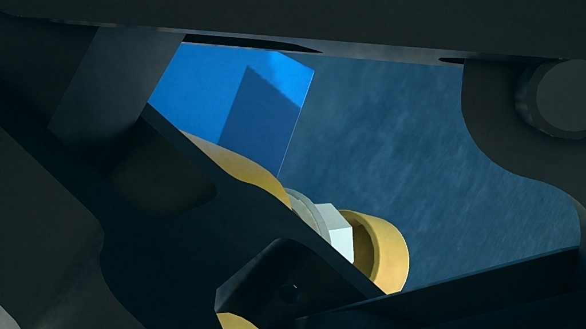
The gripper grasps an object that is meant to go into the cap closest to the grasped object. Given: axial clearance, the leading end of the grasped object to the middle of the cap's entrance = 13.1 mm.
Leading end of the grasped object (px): (319, 243)
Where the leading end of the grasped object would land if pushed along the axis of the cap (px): (346, 247)
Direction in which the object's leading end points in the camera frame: [0.63, 0.01, 0.77]

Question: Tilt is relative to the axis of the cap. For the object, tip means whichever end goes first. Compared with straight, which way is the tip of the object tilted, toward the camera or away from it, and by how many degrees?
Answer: Away from the camera, 3°

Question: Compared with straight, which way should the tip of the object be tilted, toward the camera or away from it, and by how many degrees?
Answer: Toward the camera, 3°
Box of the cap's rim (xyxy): [305, 215, 374, 300]
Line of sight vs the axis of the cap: 37 degrees
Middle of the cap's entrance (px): (338, 257)
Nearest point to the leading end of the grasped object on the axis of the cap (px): (311, 253)

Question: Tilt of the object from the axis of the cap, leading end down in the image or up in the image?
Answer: Up

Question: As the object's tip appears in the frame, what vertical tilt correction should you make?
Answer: Tip tilted down
